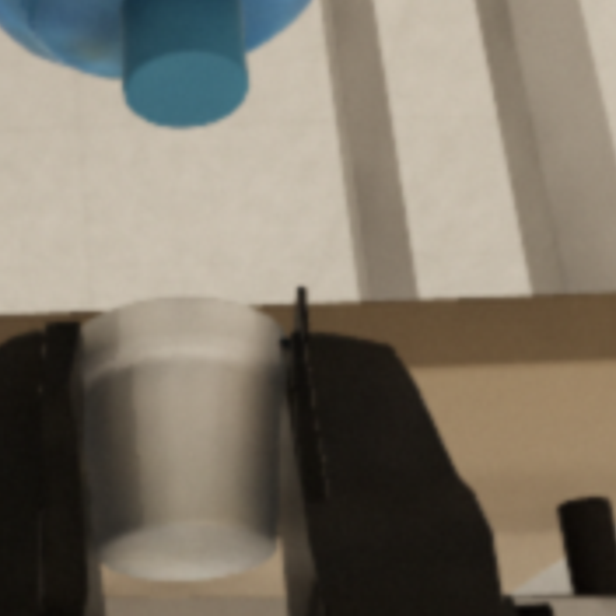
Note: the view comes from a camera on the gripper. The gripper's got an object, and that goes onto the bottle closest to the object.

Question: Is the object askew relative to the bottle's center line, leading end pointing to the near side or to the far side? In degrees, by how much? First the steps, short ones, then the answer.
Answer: Leading end at [177, 350]
20 mm back along its center line: [185, 519]
If it were straight, that would be at [188, 523]
The difference has a component of 4.0 px to the near side
At about 2.46 px/mm, that's 4.0 / 2.46 = 1.6 mm
Its rear end leans asin(1.6 / 20) = 5° that way, so its leading end points to the far side
Answer: 5° to the far side
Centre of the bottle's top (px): [186, 94]
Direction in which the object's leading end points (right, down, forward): [-0.04, -0.90, 0.44]
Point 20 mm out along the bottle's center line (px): [197, 238]
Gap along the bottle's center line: 33.3 mm
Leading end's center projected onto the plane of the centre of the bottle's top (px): [161, 103]
